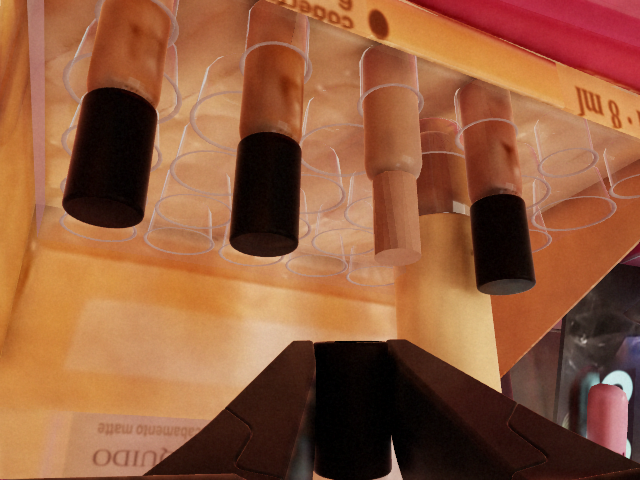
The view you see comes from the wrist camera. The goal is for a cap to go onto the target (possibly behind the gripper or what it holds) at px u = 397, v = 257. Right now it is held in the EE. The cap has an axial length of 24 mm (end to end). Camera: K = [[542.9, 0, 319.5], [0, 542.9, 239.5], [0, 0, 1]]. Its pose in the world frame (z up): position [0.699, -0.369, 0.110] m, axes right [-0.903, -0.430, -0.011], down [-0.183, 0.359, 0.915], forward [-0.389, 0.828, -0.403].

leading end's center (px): (350, 341)
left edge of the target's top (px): (373, 258)
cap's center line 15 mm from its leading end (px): (352, 422)
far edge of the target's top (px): (396, 266)
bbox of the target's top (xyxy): [374, 248, 421, 266]
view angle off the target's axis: 68°
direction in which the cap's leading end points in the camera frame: [-0.01, -0.99, 0.16]
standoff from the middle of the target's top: 23 mm
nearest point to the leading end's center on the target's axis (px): (402, 357)
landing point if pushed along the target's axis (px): (349, 232)
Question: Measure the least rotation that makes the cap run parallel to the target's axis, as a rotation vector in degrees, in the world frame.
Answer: [13, 7, 0]
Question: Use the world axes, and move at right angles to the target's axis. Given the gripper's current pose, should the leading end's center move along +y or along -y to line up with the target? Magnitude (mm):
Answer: 7 mm +y
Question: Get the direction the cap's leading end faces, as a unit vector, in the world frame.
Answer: [0.13, -0.22, -0.97]
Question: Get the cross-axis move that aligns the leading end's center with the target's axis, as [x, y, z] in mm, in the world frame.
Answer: [-16.9, 7.4, 0.0]
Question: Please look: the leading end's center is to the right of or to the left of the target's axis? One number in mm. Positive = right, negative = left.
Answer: -11
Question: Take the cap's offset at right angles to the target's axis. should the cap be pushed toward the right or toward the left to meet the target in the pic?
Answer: toward the right
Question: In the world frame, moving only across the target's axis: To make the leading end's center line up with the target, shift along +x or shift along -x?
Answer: -x
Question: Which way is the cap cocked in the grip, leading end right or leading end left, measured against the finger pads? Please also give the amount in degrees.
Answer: 0°
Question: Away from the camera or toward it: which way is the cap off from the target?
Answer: toward
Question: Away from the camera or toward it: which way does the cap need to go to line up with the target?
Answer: away
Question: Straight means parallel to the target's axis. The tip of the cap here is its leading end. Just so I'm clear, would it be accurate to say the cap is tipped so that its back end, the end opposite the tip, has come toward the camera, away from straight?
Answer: No
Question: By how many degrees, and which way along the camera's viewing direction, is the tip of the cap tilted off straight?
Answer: 15° toward the camera
